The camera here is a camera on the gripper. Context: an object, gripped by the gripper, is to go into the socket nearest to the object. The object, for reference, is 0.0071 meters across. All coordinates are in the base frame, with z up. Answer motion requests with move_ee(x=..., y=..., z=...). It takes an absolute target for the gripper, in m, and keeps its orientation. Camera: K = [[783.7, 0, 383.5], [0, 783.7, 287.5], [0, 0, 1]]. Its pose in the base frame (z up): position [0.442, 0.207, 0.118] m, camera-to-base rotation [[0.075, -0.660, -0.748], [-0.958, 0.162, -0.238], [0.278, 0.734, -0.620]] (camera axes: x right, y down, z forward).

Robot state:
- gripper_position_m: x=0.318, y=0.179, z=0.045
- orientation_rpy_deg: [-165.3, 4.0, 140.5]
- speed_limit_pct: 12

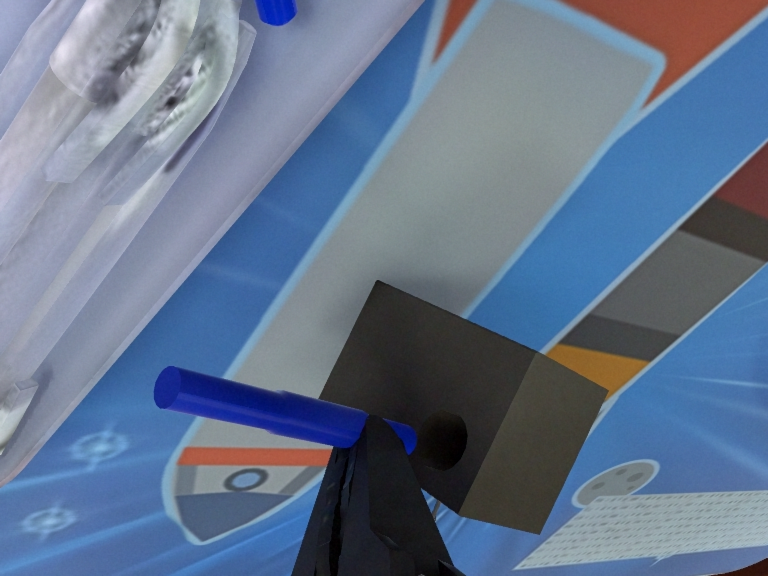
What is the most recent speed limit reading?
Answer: 12%

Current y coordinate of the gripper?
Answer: 0.179

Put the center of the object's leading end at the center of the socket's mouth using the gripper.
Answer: move_ee(x=0.312, y=0.171, z=0.043)

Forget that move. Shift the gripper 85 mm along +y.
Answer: move_ee(x=0.318, y=0.264, z=0.045)
